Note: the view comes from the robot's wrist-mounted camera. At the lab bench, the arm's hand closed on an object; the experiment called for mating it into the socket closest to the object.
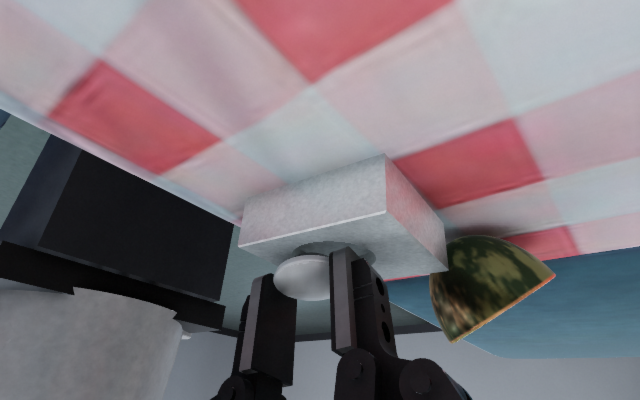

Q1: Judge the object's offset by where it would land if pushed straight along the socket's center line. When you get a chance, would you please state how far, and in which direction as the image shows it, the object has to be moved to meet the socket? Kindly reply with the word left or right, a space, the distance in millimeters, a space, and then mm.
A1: right 8.6 mm

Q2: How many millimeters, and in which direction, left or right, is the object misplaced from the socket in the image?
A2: 8.6 mm, left

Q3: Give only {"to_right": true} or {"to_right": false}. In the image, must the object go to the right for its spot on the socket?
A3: {"to_right": true}

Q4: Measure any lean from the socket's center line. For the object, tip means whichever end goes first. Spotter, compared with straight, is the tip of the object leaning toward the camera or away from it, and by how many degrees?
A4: Away from the camera, 13°

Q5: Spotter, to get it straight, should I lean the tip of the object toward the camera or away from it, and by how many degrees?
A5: Toward the camera, 13°

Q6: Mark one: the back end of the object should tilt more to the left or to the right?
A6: left

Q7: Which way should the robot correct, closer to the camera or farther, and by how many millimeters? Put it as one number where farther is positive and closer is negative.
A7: -3.9 mm

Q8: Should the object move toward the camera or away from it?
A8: toward
